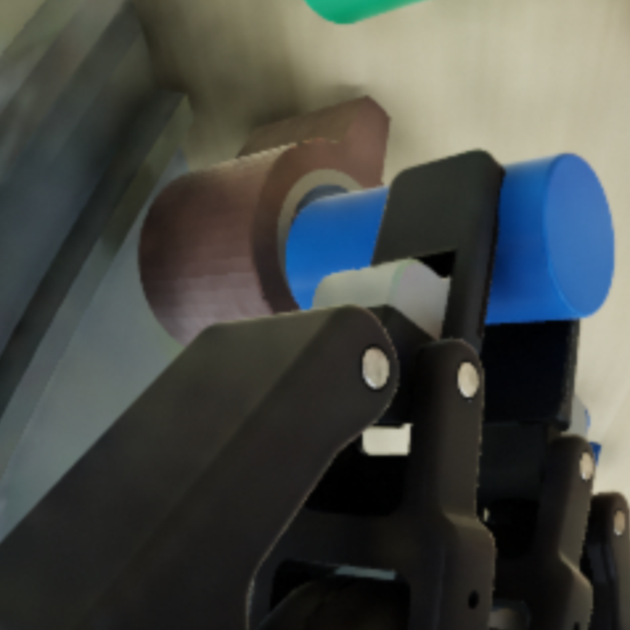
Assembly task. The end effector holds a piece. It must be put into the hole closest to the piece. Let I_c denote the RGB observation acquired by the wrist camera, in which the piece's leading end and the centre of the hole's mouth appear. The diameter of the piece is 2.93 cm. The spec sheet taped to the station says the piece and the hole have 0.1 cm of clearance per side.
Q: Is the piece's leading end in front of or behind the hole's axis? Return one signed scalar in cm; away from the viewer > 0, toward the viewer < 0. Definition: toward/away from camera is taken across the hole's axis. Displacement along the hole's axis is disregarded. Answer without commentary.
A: -1.5

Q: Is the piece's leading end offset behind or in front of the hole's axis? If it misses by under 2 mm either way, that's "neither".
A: in front

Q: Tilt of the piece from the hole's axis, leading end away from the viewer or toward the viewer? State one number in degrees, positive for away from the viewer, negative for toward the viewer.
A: 0.1

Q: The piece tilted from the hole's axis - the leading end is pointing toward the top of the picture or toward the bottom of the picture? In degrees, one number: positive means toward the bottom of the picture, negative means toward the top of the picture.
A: -0.1

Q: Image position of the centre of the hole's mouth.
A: x=335, y=247

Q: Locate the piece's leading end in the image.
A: x=332, y=263

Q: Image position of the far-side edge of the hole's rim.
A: x=376, y=242

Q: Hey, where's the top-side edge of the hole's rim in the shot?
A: x=327, y=183

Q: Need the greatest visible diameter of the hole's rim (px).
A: 127

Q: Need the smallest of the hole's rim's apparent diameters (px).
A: 87

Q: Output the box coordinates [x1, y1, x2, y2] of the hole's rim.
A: [288, 184, 376, 310]

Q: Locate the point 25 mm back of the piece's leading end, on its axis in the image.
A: x=422, y=253

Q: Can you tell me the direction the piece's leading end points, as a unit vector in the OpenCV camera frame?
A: [-0.78, 0.15, 0.61]

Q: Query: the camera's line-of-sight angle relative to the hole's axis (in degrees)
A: 46.9

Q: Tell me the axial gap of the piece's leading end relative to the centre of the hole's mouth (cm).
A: 1.3

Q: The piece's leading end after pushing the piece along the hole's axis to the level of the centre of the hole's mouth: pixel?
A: x=293, y=267

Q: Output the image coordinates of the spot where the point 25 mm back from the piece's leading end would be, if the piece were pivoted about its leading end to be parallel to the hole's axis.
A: x=422, y=253
